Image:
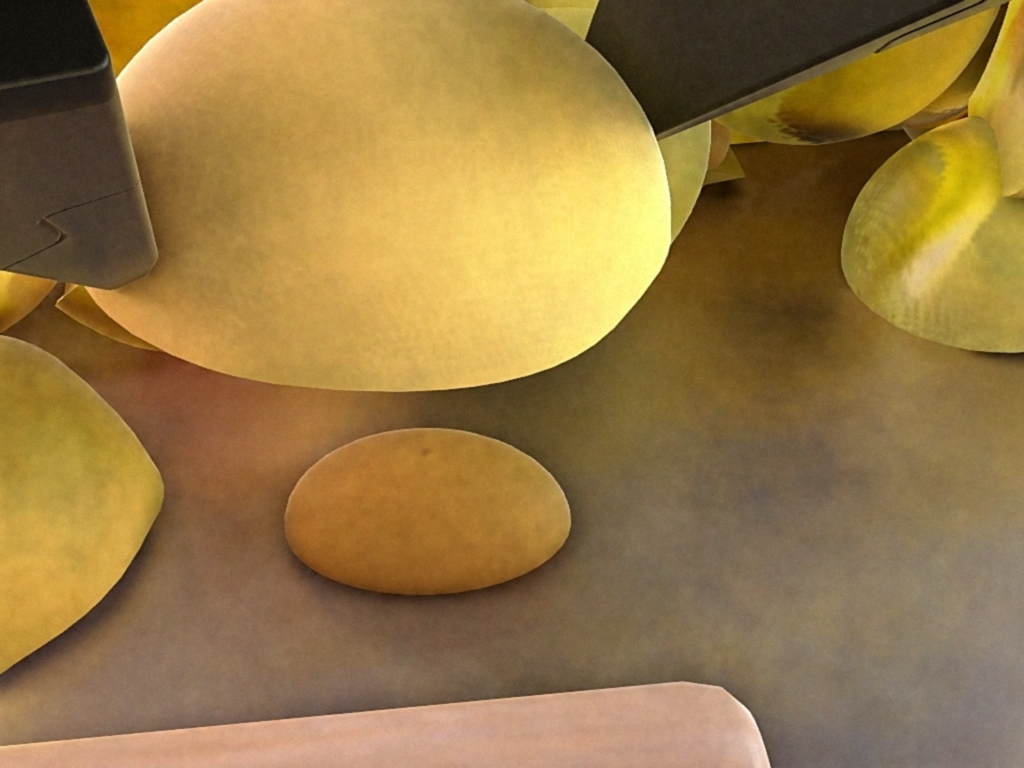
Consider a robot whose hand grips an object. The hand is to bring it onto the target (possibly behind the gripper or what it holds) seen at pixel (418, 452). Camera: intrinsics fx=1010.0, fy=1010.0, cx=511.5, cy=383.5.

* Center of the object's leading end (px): (379, 222)
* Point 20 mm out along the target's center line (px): (399, 331)
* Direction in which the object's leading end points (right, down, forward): [-0.03, 0.73, 0.68]
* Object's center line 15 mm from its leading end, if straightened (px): (360, 101)

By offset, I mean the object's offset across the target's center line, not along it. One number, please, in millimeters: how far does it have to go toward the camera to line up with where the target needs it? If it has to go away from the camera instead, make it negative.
+3 mm

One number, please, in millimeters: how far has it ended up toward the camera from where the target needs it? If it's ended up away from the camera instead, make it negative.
-3 mm

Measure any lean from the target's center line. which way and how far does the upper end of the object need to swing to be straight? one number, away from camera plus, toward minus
+7°
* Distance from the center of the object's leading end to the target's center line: 3 mm
